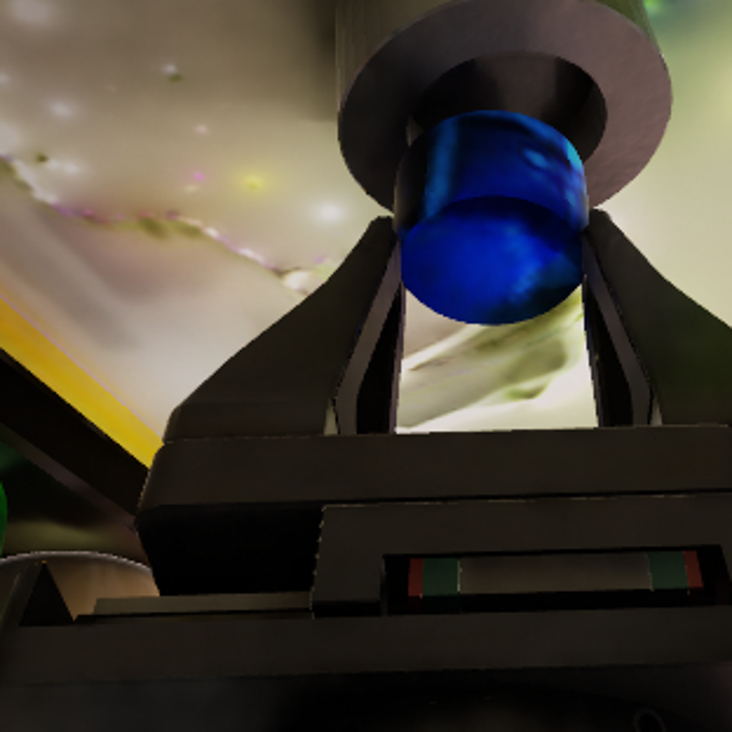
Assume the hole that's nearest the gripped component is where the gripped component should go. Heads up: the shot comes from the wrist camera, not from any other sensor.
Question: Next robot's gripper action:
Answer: Tilt the gripped component's rear end 5° to the right and 7° away from the viewer, pivoting on its leading end. Move the gripped component 5.2 mm to the right and 8.9 mm toward the viewer. Then push it straight in.
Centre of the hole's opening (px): (507, 128)
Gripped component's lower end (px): (490, 185)
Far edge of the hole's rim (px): (518, 195)
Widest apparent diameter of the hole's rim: 201 px
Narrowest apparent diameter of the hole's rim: 143 px
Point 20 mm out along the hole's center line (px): (522, 205)
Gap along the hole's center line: 5.7 mm
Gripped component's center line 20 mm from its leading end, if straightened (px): (503, 265)
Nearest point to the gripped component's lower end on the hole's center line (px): (511, 149)
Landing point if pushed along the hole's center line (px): (487, 164)
